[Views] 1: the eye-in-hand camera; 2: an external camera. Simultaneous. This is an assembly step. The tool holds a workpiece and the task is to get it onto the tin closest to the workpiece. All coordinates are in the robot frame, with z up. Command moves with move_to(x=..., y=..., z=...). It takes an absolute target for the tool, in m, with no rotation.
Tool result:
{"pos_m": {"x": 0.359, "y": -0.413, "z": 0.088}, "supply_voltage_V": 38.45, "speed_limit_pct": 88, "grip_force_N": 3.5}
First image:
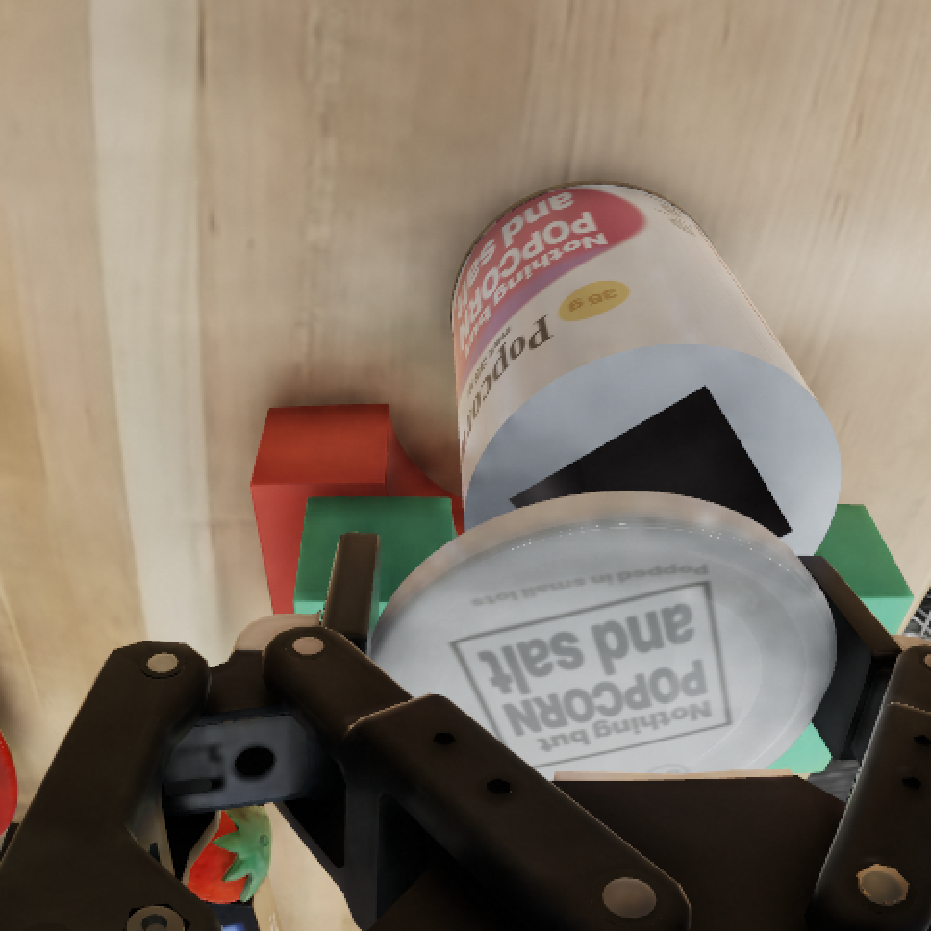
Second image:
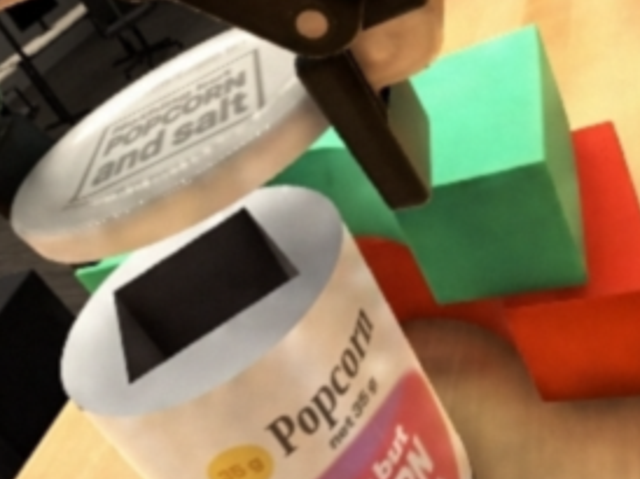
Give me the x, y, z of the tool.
{"x": 0.359, "y": -0.413, "z": 0.088}
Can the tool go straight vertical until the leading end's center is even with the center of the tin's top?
move_to(x=0.359, y=-0.413, z=0.057)
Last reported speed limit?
88%
